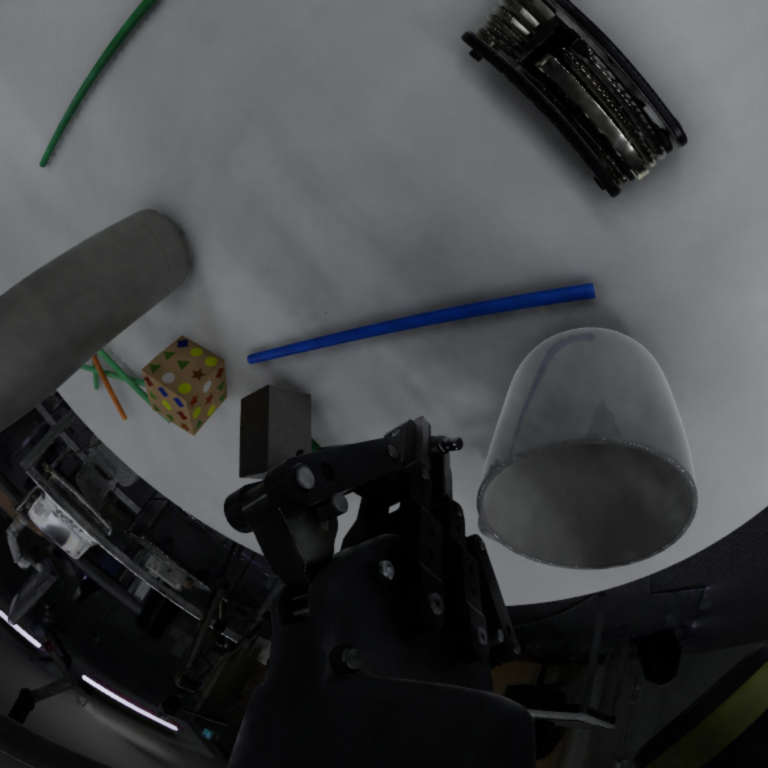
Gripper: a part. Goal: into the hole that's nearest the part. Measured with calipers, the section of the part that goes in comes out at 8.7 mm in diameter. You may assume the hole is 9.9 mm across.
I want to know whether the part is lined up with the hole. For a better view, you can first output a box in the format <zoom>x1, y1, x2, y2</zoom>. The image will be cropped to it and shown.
<zoom>270, 400, 370, 500</zoom>
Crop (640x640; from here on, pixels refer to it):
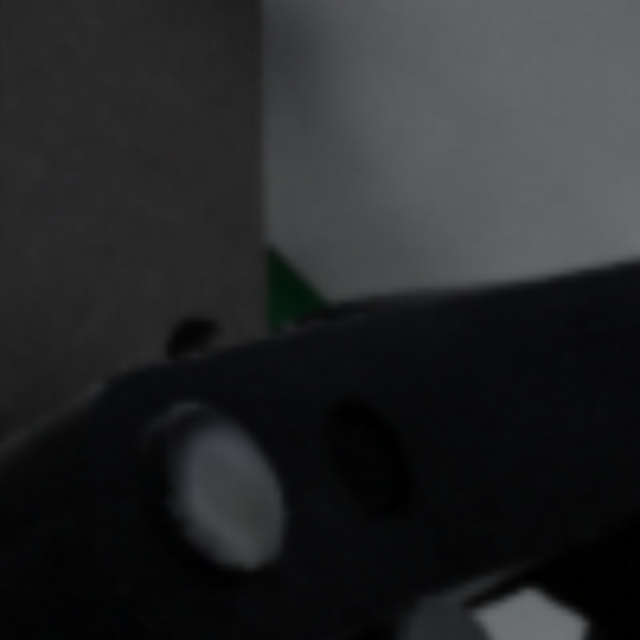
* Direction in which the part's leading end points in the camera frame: [-0.59, 0.17, 0.79]
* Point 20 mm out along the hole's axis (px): [307, 333]
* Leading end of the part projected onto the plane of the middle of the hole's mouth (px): [187, 361]
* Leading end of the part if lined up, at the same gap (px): [298, 336]
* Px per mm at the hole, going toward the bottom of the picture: 8.7
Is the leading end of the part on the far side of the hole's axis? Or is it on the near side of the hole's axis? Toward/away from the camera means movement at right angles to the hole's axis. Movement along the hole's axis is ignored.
Near side
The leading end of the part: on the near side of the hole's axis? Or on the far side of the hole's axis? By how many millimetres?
Near side, 2.0 mm
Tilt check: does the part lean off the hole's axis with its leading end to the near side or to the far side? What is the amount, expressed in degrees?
Hard to tell from this view: probably between 1° to the near side and 33° to the far side. A closer look or another angle would help.
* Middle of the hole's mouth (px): [201, 359]
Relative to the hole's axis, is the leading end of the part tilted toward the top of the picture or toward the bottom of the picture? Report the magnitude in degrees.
Can't tell exactly from this view: somewhere between 26° up and 8° down. I'd look again from closer, or from another side.
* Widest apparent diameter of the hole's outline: 86 px
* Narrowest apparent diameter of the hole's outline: 68 px
